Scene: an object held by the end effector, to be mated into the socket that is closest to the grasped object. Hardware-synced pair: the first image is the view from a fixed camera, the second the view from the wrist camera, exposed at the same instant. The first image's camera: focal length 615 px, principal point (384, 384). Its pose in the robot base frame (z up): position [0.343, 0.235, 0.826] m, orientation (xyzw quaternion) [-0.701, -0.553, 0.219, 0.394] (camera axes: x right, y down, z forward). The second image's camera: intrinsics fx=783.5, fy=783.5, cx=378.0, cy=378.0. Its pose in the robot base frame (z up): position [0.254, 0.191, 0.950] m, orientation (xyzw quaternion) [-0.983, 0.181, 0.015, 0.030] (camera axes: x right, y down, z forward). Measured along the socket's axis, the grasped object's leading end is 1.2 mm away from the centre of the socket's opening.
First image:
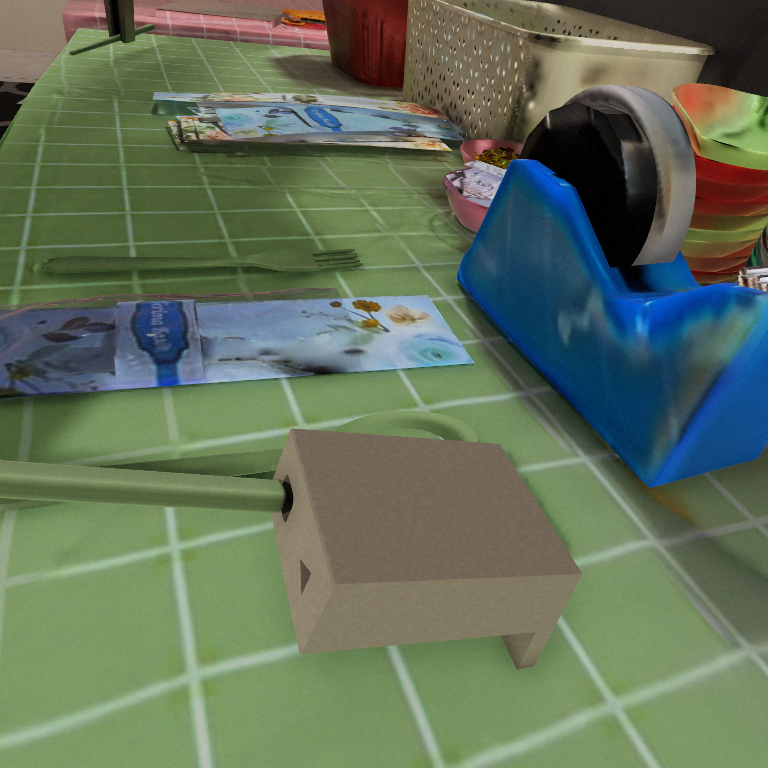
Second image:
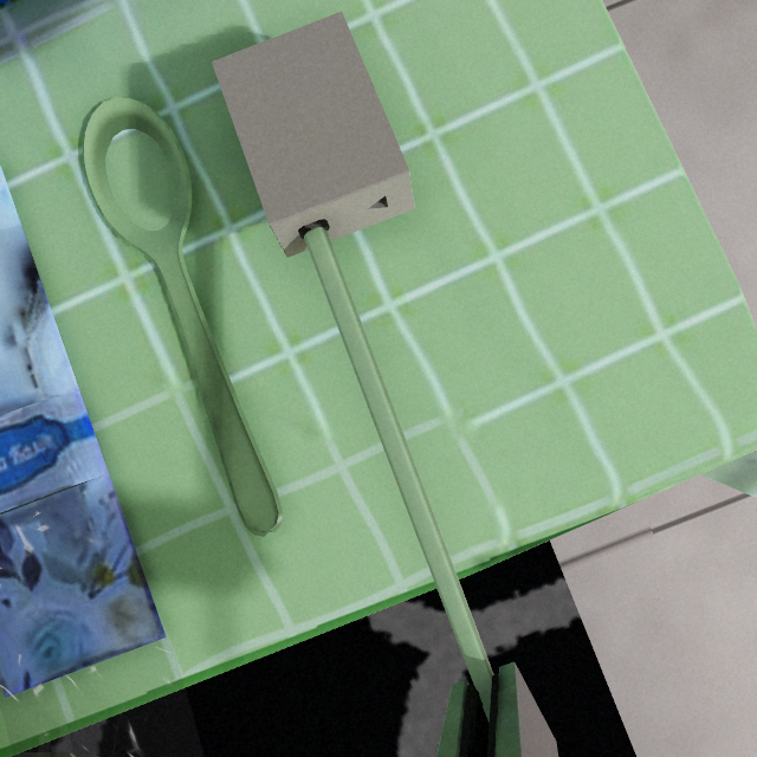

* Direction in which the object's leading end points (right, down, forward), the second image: [-0.34, -0.88, 0.35]
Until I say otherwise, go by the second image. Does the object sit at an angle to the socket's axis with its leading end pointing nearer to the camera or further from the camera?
Further
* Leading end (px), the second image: (314, 232)
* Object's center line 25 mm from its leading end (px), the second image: (341, 302)
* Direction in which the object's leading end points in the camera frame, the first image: [0.87, 0.15, 0.47]
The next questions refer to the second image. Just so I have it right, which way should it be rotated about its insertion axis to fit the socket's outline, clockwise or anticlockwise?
Clockwise
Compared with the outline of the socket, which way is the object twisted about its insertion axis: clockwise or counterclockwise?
It's twisted counterclockwise.
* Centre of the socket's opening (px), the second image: (314, 229)
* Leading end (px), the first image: (281, 496)
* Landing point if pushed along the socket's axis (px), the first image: (286, 496)
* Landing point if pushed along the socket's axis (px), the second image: (313, 229)
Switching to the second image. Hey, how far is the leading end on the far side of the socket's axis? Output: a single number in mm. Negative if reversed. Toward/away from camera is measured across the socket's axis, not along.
0
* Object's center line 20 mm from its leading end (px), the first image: (192, 491)
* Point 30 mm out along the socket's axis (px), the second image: (346, 316)
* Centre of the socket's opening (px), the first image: (286, 498)
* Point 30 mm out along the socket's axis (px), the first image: (147, 495)
